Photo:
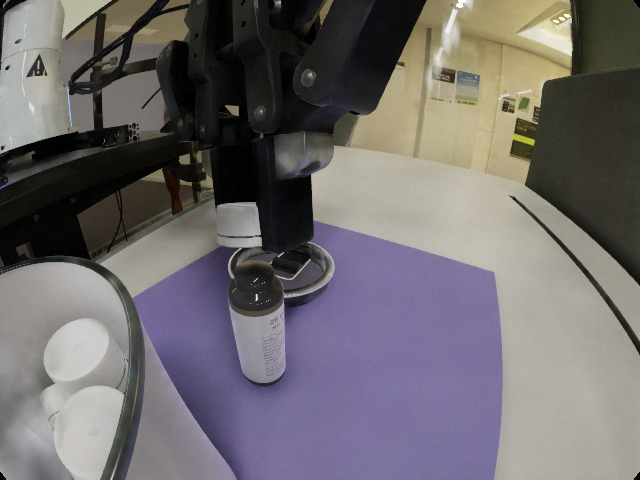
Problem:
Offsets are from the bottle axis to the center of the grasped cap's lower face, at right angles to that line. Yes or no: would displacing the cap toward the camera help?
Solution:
No
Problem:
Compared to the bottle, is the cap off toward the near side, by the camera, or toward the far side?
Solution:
Toward the near side, 2.6 mm.
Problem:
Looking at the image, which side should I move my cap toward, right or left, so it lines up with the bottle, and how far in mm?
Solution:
Right, 1.8 mm
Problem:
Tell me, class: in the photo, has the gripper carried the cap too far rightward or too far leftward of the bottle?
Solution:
It has carried it too far leftward.
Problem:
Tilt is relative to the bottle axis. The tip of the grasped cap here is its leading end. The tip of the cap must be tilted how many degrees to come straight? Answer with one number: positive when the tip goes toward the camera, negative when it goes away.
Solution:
-16°
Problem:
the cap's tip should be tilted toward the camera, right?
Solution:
no
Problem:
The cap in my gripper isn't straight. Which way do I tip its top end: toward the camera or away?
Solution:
Toward the camera.
